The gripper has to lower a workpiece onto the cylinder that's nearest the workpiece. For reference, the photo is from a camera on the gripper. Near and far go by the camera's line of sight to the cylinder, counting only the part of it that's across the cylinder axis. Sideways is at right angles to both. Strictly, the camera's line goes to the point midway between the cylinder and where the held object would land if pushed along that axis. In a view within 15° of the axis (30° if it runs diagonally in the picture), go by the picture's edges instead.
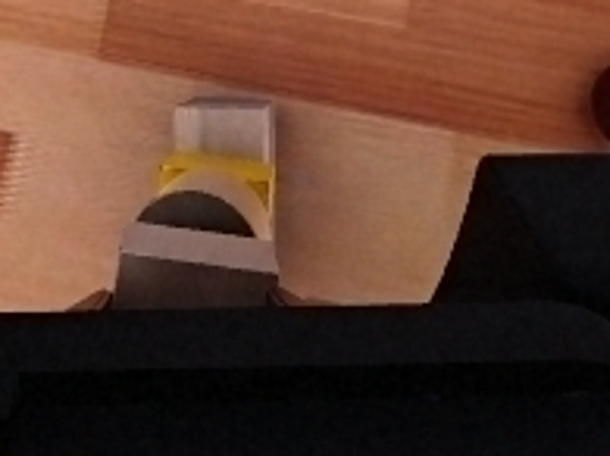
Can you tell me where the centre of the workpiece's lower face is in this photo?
(187, 304)
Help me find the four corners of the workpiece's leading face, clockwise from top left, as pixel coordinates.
(124, 219), (271, 239), (251, 389), (103, 369)
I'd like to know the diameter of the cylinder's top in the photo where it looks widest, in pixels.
159
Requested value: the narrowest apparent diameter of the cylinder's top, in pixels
142
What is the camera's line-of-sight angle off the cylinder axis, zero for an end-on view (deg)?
16.7
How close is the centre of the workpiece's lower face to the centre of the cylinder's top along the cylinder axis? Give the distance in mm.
8.0 mm
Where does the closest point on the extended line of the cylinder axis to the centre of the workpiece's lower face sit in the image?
(185, 277)
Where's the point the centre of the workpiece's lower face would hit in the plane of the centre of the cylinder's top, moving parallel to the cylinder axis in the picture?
(193, 291)
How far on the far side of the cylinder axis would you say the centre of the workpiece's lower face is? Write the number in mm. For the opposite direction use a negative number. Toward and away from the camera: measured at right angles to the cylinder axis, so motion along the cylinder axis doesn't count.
4.1
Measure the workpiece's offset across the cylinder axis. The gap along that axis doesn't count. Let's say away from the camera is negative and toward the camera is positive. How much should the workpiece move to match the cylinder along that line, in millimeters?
+4.1 mm
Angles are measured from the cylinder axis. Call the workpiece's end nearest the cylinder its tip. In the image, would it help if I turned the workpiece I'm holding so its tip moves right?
Yes
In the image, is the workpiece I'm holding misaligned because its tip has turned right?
No
